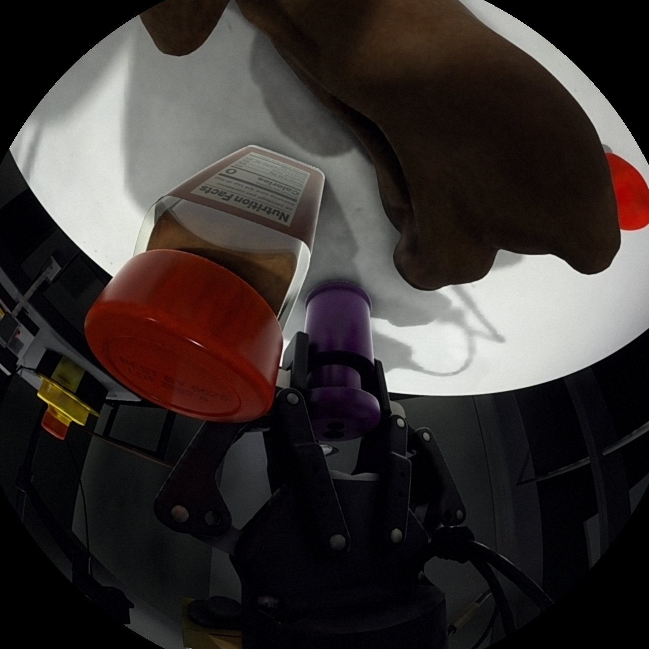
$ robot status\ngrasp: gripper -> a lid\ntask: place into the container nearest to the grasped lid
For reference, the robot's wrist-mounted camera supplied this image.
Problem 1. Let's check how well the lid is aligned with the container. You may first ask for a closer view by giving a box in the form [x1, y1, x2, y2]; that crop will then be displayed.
[270, 290, 430, 450]
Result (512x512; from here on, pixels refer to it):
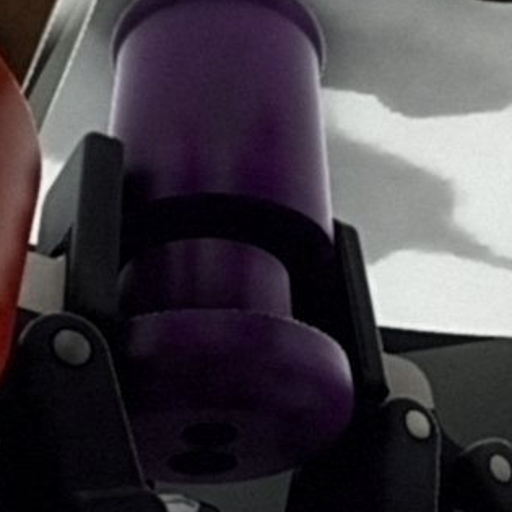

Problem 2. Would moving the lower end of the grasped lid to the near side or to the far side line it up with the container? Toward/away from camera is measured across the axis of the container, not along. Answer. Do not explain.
Far side

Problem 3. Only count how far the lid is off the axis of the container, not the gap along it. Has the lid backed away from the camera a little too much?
No

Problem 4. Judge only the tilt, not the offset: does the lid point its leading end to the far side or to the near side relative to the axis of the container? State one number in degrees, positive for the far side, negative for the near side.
3

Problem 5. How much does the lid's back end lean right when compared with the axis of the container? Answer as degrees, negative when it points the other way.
2

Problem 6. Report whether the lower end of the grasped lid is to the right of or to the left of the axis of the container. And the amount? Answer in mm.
1.7 mm left
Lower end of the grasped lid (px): (203, 286)
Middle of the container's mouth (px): (214, 262)
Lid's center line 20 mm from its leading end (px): (204, 392)
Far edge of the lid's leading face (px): (202, 327)
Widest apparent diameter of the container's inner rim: 221 px
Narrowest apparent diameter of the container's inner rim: 111 px
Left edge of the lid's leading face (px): (118, 286)
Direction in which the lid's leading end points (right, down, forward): [0.01, -0.71, 0.70]
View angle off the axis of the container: 60°
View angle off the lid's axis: 58°
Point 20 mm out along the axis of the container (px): (211, 365)
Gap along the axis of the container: 6.3 mm
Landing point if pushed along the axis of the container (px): (204, 255)
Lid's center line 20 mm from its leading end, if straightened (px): (199, 395)
